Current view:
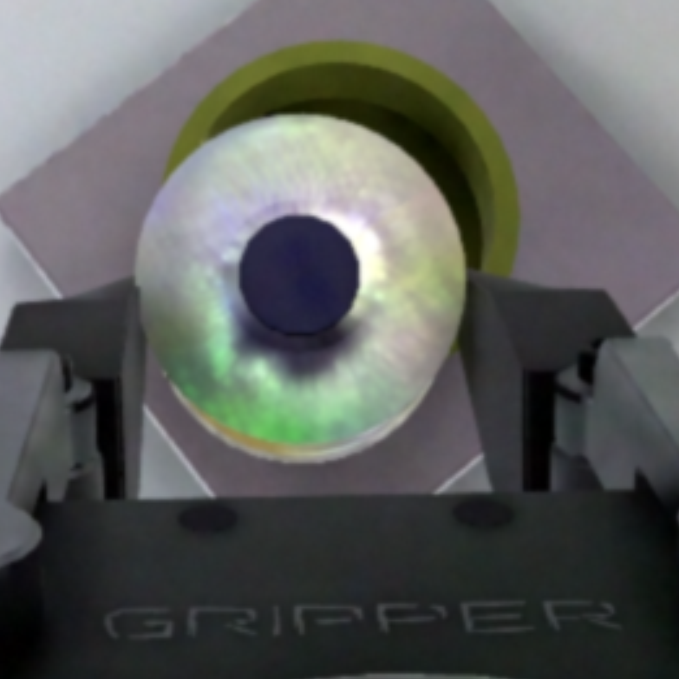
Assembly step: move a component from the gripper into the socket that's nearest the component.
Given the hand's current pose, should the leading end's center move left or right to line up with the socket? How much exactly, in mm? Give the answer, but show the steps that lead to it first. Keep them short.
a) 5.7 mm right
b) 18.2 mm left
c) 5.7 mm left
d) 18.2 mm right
Leading end at (298, 312), socket at (338, 210)
Gap along the axis ≈ 8.5 mm
Pushed straight in, it lands at (298, 324)
Its miss has a component of 43.3 px left
Scale that way ≈ 7.56 px/mm
Offset = 43.3 / 7.56 = 5.7 mm
Answer: a
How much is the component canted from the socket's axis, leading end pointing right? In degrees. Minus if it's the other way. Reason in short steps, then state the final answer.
Leading end at (298, 312)
20 mm back along its center line: (299, 286)
If it were straight, that would be at (300, 282)
The difference has a component of 1.4 px left
At about 8.54 px/mm, that's 1.4 / 8.54 = 0.2 mm
Its back end leans asin(0.2 / 20) = 1° that way, so its leading end points right
Answer: +1
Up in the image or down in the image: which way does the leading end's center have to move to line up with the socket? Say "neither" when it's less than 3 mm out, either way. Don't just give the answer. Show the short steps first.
Leading end at (298, 312), socket at (338, 210)
Gap along the axis ≈ 8.5 mm
Pushed straight in, it lands at (298, 324)
Its miss has a component of 113.0 px down in the image
Scale that way ≈ 7.46 px/mm
Offset = 113.0 / 7.46 = 15.1 mm
Answer: up
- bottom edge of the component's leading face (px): (302, 463)
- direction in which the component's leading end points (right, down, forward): [0.07, 0.31, 0.95]
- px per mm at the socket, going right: 7.5
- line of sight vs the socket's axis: 13°
